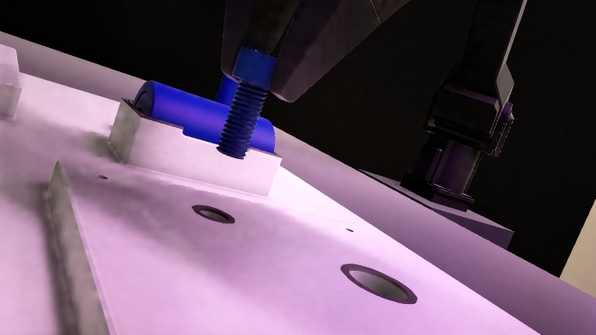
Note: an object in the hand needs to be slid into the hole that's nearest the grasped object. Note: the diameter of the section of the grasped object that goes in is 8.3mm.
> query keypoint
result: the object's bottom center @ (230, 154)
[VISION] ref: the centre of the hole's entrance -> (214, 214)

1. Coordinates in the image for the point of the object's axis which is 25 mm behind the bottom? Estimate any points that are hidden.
(260, 66)

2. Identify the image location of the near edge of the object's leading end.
(229, 156)

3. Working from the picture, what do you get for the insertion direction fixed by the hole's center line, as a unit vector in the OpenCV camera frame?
[-0.35, 0.93, 0.13]

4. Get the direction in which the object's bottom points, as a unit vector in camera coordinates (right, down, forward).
[-0.35, 0.92, 0.16]

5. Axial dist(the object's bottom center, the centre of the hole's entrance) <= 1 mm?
No

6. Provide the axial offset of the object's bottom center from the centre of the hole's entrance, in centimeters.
1.79 cm

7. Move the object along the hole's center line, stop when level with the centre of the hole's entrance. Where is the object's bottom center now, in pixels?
(208, 214)

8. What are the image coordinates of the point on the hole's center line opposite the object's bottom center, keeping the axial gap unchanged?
(235, 154)

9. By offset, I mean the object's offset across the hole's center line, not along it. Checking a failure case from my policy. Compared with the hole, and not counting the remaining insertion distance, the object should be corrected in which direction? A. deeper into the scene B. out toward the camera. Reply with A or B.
A
